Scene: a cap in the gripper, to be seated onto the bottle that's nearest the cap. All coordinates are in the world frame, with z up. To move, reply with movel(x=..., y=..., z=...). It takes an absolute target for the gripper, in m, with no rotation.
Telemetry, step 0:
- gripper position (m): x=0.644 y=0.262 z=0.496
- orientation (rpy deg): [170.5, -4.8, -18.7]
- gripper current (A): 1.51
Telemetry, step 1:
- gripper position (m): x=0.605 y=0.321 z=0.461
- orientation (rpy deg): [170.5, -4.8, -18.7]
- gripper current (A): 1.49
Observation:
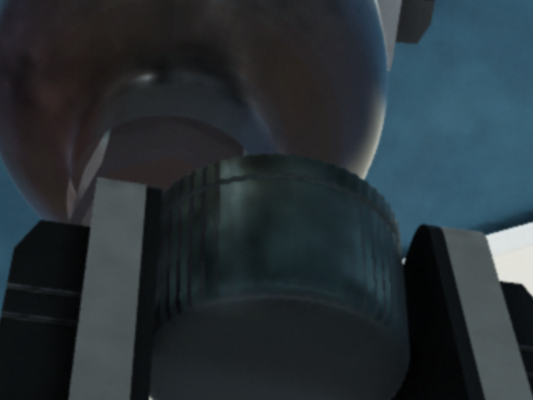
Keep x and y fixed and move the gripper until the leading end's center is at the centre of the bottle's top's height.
movel(x=0.605, y=0.321, z=0.445)
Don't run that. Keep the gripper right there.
movel(x=0.605, y=0.321, z=0.461)
